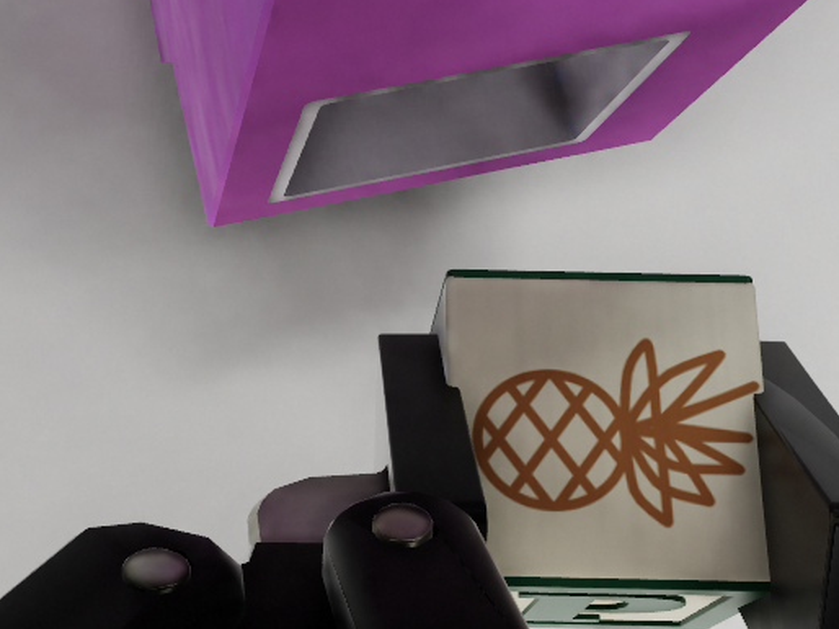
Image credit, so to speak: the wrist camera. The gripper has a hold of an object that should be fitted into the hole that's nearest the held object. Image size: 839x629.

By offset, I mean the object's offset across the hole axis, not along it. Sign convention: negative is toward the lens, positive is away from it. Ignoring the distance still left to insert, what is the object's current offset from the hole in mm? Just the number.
10.3
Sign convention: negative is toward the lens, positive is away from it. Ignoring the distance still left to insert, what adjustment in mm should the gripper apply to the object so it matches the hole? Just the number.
-10.3
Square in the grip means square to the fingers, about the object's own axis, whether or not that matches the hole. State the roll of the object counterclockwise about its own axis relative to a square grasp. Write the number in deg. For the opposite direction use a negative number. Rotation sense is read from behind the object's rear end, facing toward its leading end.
0
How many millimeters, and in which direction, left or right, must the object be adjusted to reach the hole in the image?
6.2 mm, left
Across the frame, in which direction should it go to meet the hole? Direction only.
left
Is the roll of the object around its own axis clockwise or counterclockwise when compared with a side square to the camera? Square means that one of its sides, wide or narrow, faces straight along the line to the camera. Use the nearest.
clockwise
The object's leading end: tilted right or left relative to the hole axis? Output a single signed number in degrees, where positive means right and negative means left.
+12
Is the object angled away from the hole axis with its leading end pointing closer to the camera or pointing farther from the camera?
farther
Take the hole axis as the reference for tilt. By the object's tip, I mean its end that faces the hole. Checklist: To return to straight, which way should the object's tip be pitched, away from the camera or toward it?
The tip should be pitched 11° toward the camera.
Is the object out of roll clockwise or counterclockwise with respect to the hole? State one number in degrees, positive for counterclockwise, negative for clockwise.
+5
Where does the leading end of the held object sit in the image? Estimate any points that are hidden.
[576, 316]
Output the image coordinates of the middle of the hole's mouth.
[462, 124]
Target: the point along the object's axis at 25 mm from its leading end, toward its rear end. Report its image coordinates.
[586, 562]
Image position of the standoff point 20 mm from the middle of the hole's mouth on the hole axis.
[512, 317]
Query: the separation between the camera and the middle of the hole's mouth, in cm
17.0 cm
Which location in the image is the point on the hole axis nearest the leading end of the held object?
[513, 320]
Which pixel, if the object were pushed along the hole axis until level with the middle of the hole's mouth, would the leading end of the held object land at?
[526, 131]
